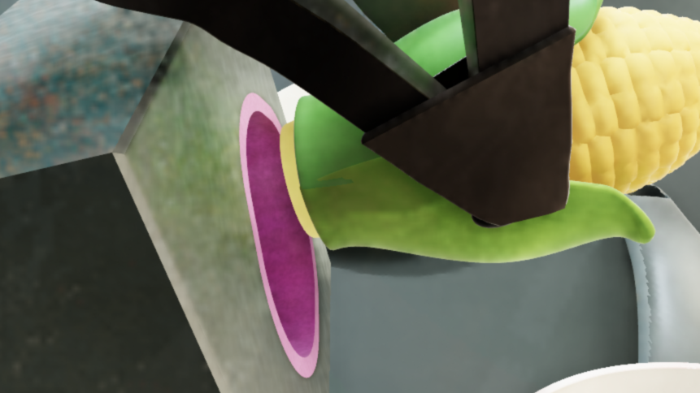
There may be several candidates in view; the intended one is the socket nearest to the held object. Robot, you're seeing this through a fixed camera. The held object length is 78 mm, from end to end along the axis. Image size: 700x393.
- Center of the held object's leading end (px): (297, 181)
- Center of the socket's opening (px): (286, 230)
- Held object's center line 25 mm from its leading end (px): (426, 149)
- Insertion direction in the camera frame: [-0.96, 0.21, 0.19]
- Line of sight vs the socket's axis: 78°
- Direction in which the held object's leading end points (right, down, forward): [-0.95, 0.24, 0.22]
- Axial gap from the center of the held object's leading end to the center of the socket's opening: 3.0 mm
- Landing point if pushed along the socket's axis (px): (282, 184)
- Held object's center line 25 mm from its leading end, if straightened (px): (427, 153)

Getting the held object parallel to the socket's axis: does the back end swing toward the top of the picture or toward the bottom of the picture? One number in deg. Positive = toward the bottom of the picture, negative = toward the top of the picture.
2

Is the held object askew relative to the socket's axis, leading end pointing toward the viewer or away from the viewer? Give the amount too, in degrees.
Away, 2°

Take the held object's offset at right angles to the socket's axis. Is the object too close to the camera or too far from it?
Too far

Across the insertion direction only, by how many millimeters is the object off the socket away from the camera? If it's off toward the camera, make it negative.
+5.5 mm
